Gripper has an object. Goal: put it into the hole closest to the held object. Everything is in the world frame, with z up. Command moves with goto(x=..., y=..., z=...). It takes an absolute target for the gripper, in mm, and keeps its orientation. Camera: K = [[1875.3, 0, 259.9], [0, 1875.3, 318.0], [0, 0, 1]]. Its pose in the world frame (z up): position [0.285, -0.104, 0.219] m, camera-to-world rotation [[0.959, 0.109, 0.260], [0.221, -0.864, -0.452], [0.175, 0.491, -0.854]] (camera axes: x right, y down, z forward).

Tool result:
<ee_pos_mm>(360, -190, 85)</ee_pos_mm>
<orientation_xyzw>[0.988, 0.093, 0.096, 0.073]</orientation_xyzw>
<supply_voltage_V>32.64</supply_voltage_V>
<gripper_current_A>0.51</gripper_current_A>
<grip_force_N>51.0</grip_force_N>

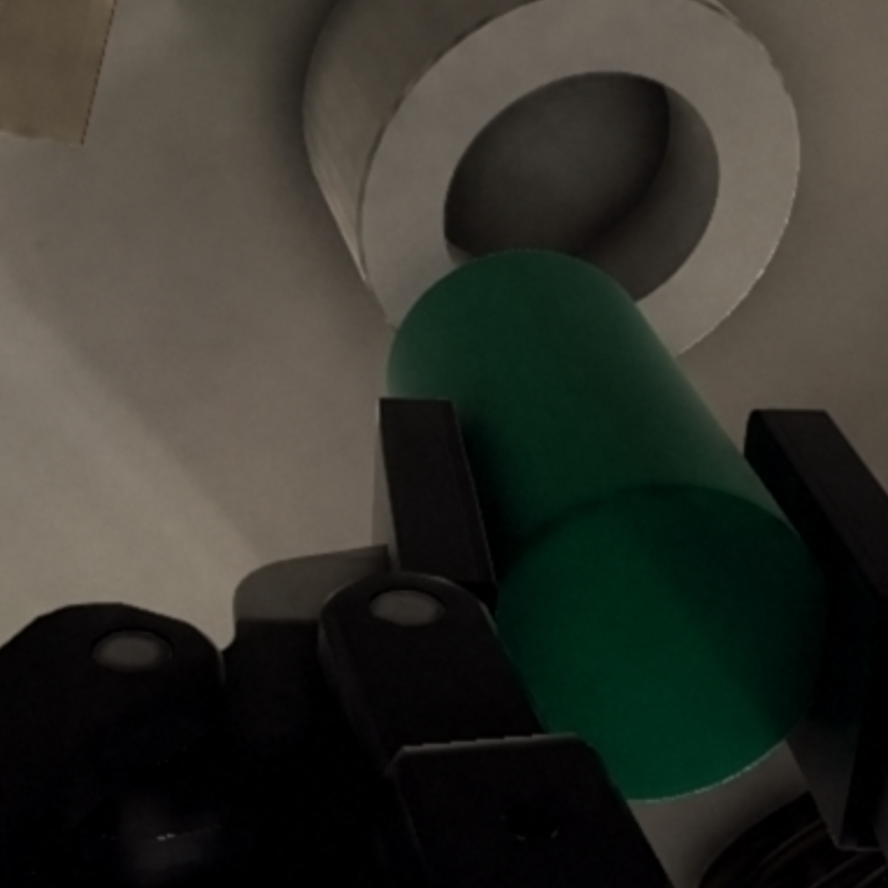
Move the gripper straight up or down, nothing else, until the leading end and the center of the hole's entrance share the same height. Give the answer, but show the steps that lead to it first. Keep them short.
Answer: Now at (360, -190, 85)
Move by (0, 0, -21)
x: 360 + 0 = 360
y: -190 + 0 = -190
z: 85 - 21 = 64
Answer: goto(x=360, y=-190, z=64)

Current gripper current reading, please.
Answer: 0.51 A

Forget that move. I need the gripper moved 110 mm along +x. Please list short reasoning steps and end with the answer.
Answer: Now at (360, -190, 85)
Move by (110, 0, 0)
x: 360 + 110 = 470
y: -190 + 0 = -190
z: 85 + 0 = 85
Answer: goto(x=470, y=-190, z=85)
